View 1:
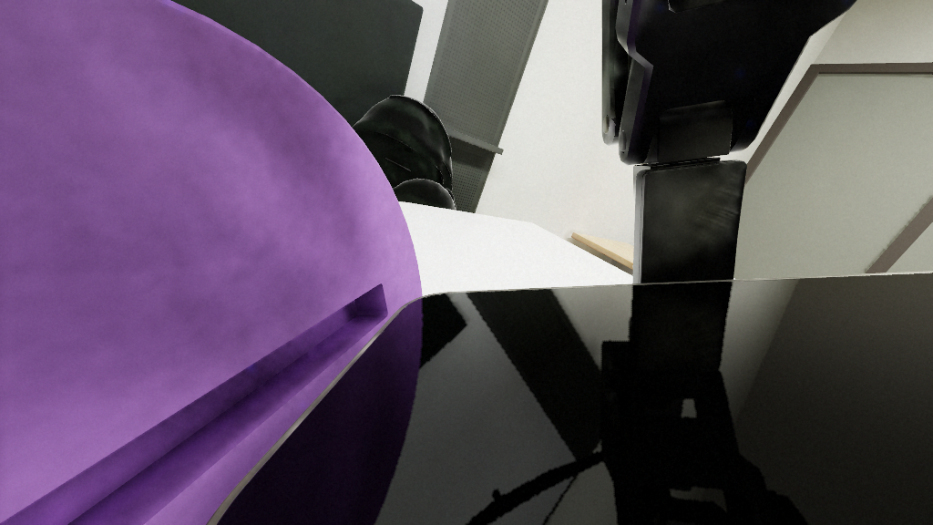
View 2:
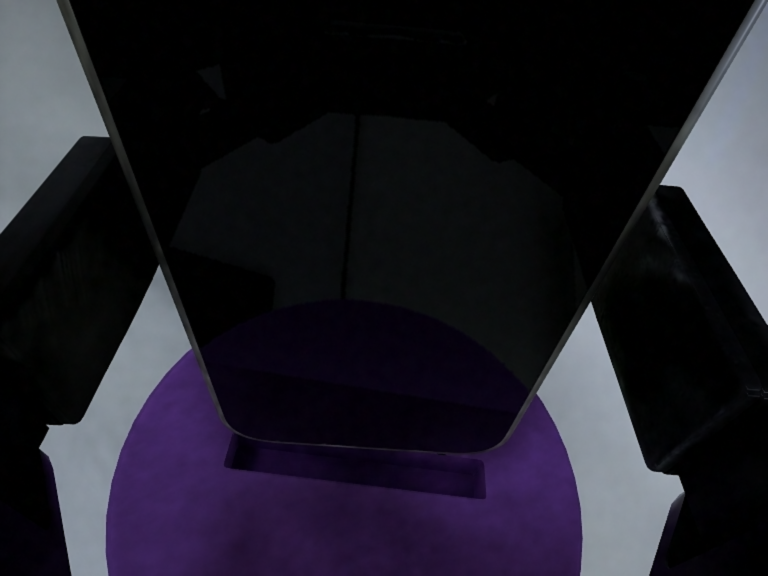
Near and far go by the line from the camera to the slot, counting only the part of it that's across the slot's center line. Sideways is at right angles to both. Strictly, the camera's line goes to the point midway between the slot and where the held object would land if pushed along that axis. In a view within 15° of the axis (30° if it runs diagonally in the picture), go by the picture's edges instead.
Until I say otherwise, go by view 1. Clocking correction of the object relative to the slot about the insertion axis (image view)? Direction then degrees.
CW 2 deg
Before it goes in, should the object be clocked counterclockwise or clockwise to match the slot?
clockwise
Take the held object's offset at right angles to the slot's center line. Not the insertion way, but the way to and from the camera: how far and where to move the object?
2 mm closer to the camera
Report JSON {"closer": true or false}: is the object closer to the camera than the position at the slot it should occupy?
{"closer": false}
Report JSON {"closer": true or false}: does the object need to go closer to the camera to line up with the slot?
{"closer": true}
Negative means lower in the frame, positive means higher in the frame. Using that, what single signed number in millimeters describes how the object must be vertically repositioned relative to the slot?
+2 mm
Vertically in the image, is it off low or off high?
Low
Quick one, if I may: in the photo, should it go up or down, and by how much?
Up, 2 mm
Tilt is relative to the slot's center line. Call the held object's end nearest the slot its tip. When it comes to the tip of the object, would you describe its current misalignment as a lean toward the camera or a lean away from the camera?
Toward
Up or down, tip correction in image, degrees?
Up 3°
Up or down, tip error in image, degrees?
Down 3°
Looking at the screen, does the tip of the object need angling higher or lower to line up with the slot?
Higher
